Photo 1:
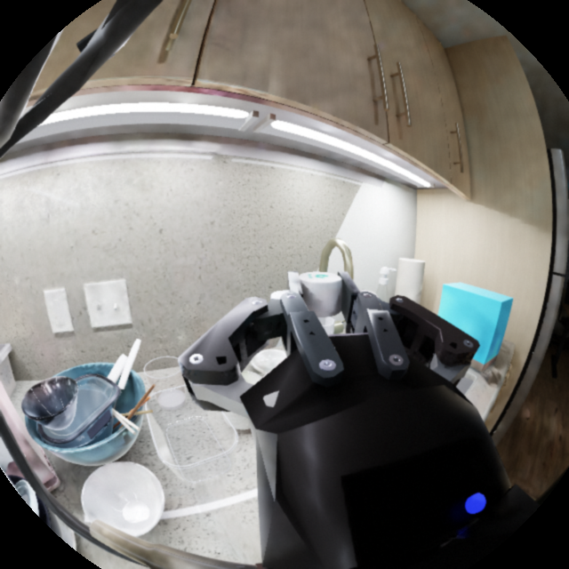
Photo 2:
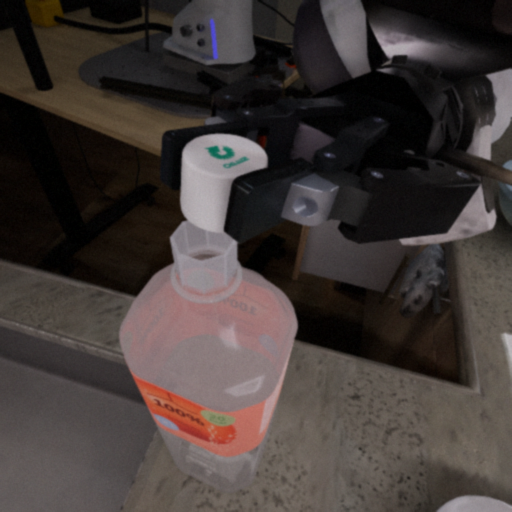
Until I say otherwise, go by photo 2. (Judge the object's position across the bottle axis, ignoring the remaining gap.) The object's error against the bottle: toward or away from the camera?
Away
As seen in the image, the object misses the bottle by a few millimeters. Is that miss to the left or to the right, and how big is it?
To the right, 8 mm
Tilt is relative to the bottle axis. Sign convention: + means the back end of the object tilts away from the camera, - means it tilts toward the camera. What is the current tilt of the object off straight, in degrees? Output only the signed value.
+2
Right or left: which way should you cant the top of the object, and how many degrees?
Left, 3 degrees
